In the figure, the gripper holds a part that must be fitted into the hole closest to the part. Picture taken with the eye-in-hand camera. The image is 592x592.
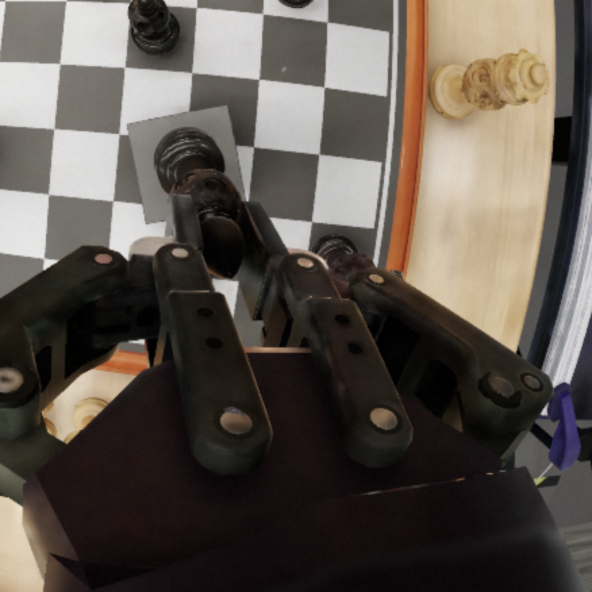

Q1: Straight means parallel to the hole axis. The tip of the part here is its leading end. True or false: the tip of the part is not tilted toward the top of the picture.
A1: False
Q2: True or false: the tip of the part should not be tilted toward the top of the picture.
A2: True
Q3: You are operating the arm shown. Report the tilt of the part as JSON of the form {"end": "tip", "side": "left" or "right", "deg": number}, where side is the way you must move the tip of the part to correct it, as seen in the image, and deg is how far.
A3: {"end": "tip", "side": "right", "deg": 8}
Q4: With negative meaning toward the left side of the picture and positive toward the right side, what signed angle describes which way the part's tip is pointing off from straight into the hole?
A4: -8°
